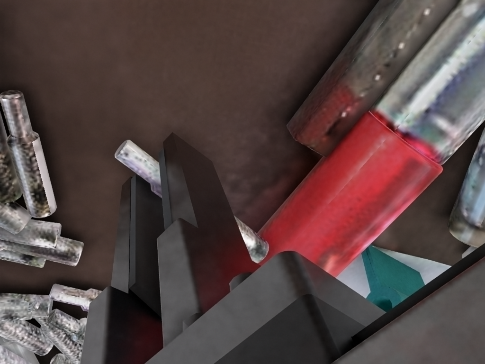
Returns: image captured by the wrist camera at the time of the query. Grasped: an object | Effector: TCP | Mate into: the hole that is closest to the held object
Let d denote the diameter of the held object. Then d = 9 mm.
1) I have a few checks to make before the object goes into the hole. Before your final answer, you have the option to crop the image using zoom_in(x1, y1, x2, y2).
zoom_in(200, 140, 410, 350)
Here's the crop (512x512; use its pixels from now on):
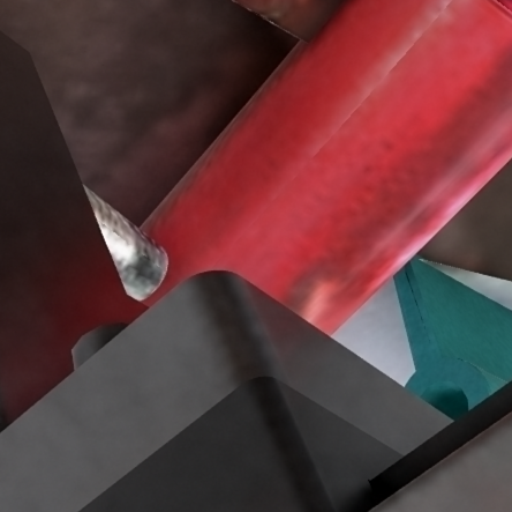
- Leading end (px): (145, 275)
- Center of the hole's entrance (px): (441, 412)
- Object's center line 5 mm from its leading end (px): (120, 256)
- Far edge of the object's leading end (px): (128, 267)
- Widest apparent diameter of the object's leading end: 66 px
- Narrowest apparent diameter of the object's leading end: 38 px
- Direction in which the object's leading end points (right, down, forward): [0.68, 0.58, 0.45]
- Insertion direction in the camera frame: [0.79, 0.43, 0.44]
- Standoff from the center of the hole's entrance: 58 mm
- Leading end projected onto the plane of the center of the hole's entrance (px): (424, 405)
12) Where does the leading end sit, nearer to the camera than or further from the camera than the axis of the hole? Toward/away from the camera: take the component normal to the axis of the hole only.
Further
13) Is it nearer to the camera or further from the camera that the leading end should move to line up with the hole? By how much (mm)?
4 mm nearer
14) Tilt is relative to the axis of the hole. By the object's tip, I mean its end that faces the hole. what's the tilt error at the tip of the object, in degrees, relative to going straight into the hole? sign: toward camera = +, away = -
-3°
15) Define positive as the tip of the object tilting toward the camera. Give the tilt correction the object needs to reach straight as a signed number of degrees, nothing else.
3
